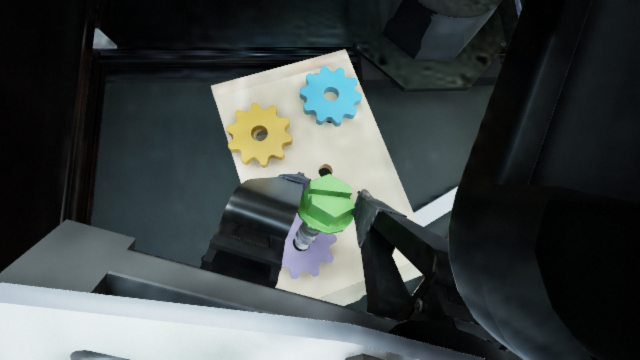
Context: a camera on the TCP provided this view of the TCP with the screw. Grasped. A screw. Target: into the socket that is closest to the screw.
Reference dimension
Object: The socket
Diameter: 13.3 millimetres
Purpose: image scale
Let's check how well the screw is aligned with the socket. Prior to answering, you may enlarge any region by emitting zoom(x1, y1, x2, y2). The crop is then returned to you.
zoom(260, 200, 360, 300)
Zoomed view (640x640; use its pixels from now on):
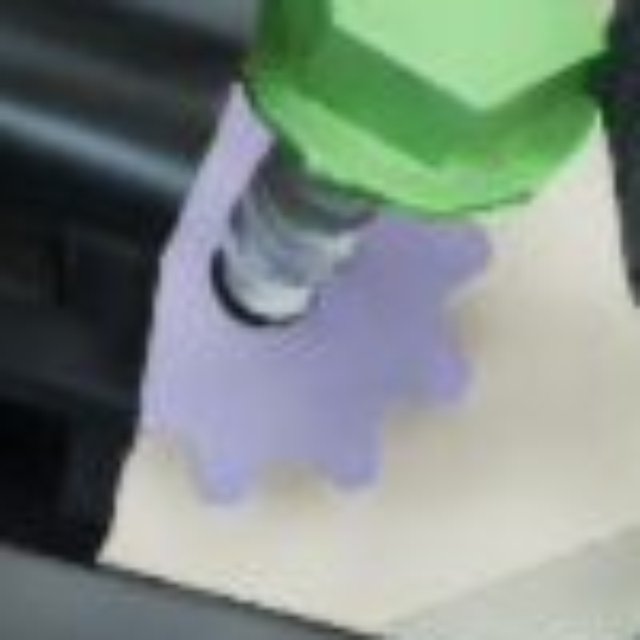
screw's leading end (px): (270, 269)
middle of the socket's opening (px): (266, 270)
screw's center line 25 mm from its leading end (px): (343, 160)
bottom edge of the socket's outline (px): (265, 329)
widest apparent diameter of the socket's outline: 116 px
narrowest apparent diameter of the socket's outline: 111 px
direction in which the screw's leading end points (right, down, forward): [-0.32, 0.57, 0.75]

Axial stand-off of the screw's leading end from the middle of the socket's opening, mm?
Hard to tell when looking along the axis: roughly 18 to 43 mm. A look from the side would help.
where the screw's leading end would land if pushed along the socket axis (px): (267, 275)
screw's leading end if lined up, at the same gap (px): (269, 264)

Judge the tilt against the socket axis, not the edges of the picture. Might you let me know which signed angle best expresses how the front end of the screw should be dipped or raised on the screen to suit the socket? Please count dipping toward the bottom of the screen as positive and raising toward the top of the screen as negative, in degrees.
-23°

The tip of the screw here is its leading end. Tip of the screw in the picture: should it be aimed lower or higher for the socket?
higher

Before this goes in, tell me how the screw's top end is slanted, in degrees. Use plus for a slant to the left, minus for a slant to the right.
-15°

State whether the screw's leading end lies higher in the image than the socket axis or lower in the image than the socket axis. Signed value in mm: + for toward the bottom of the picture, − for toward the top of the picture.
1
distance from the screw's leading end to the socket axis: 1 mm
